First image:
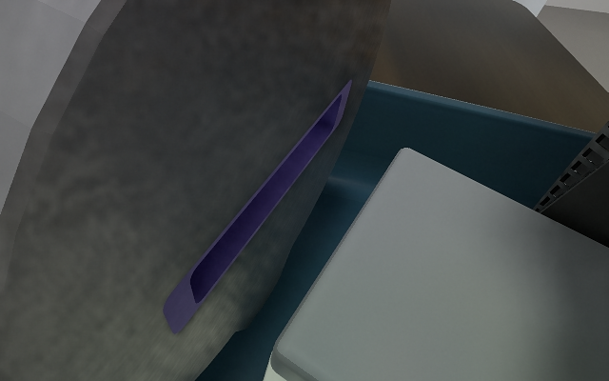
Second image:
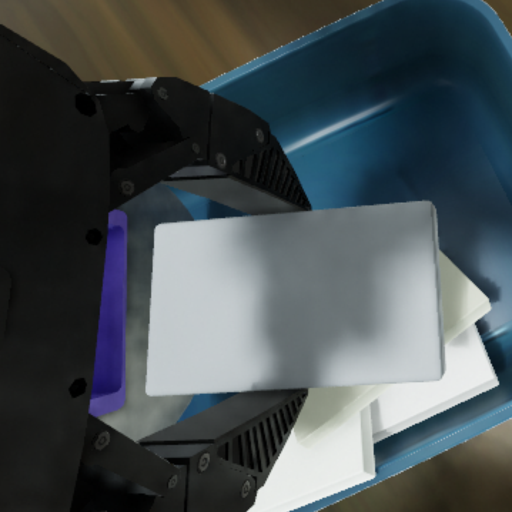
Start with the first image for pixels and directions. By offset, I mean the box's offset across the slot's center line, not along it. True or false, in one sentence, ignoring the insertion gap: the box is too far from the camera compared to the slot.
True, it is too far from the camera.

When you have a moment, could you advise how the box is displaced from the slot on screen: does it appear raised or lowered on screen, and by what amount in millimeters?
Lowered, 6 mm

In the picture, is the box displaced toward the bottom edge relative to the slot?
Yes

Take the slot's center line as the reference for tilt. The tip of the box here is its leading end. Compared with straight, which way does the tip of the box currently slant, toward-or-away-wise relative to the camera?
Away from the camera

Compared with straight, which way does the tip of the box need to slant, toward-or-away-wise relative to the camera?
Toward the camera

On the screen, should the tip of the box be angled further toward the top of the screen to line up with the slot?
No

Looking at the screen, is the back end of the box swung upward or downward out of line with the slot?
downward

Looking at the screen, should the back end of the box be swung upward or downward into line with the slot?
upward
